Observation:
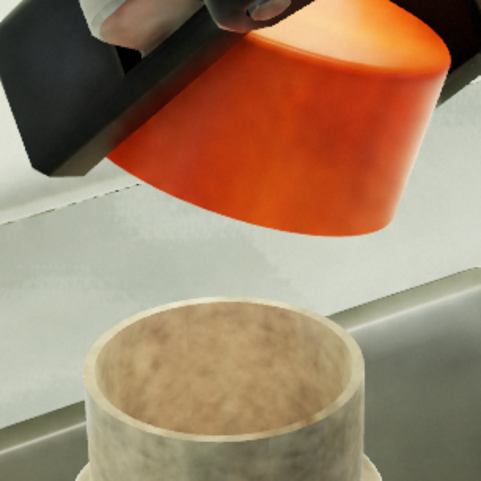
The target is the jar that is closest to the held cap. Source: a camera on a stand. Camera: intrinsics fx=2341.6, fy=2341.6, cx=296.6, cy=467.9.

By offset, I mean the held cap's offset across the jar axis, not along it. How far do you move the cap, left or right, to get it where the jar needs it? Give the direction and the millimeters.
2 mm left

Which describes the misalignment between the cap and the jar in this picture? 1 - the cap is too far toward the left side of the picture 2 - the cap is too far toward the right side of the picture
2

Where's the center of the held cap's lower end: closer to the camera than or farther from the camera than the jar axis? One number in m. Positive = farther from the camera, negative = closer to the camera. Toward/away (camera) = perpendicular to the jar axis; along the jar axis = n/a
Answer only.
-0.001

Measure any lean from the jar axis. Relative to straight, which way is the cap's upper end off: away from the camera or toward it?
Its upper end is off away from the camera.

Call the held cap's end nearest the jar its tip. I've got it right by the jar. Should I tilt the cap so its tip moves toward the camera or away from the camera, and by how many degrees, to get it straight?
Tip away from the camera, 7°

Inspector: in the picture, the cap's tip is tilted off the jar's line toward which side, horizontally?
Left

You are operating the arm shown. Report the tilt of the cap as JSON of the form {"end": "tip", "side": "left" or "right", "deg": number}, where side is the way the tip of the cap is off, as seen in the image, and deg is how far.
{"end": "tip", "side": "left", "deg": 19}

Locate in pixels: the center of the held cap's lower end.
(235, 161)

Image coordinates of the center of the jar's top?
(223, 364)

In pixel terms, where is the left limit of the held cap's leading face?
(73, 113)

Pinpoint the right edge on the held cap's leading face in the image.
(394, 208)

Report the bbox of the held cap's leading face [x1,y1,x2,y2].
[73, 90, 394, 238]

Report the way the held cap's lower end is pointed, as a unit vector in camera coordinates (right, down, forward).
[-0.31, 0.85, 0.42]

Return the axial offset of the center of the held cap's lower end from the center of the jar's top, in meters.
0.031 m

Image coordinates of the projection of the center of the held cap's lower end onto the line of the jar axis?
(217, 160)

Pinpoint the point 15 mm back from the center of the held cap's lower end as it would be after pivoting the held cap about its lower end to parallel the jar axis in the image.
(233, 54)
